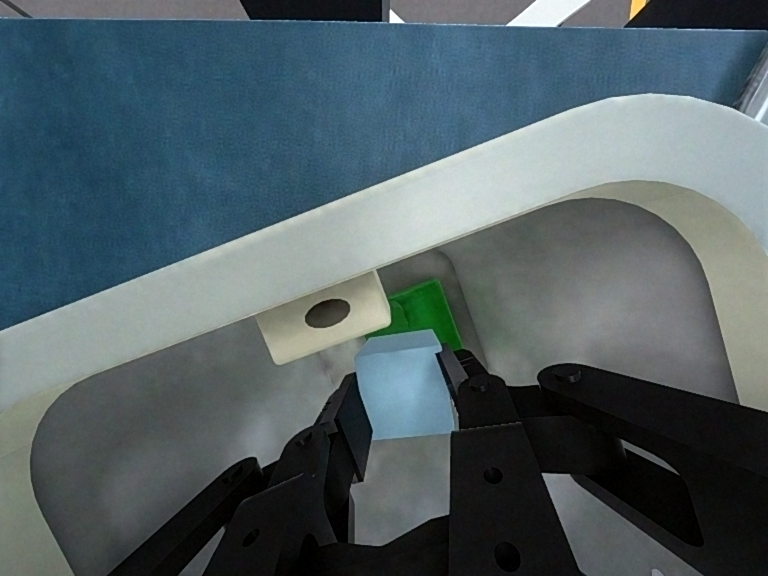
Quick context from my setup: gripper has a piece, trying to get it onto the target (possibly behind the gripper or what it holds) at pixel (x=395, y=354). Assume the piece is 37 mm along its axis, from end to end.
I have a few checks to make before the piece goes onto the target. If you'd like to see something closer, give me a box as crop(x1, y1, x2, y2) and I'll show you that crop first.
crop(290, 250, 490, 450)
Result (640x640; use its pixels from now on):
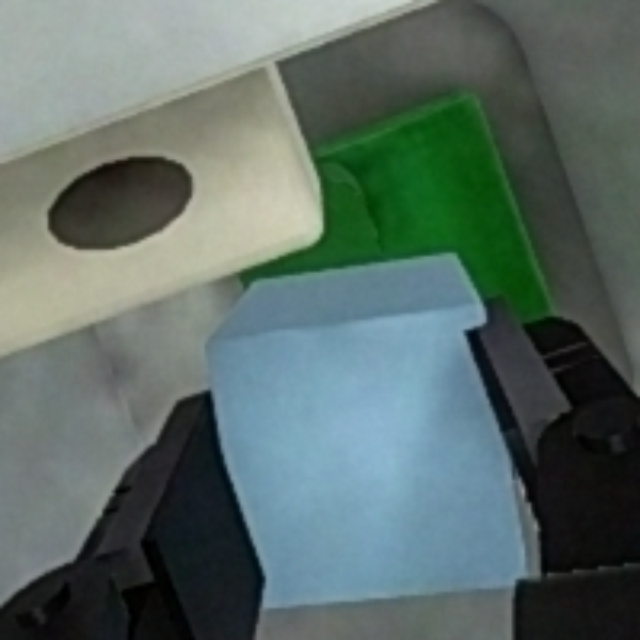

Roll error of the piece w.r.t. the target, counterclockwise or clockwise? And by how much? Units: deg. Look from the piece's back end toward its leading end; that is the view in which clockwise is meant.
Clockwise, 11°

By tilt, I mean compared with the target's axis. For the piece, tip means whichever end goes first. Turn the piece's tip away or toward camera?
toward

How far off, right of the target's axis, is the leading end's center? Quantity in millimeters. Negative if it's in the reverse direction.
+4.8

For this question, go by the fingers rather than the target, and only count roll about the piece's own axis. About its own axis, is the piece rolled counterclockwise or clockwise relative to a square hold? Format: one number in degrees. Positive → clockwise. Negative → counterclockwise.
+11

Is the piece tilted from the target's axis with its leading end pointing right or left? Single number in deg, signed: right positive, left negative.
+5

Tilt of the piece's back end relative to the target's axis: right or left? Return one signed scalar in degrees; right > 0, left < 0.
-5

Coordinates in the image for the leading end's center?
(368, 365)

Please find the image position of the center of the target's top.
(337, 333)

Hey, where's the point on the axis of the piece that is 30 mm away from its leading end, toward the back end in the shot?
(364, 437)

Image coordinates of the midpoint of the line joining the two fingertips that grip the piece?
(362, 430)

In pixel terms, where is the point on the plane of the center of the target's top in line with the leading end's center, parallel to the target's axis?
(362, 330)

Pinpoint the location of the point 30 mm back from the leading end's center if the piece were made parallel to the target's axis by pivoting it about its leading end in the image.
(385, 455)

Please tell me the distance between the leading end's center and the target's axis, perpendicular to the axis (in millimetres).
4.8 mm
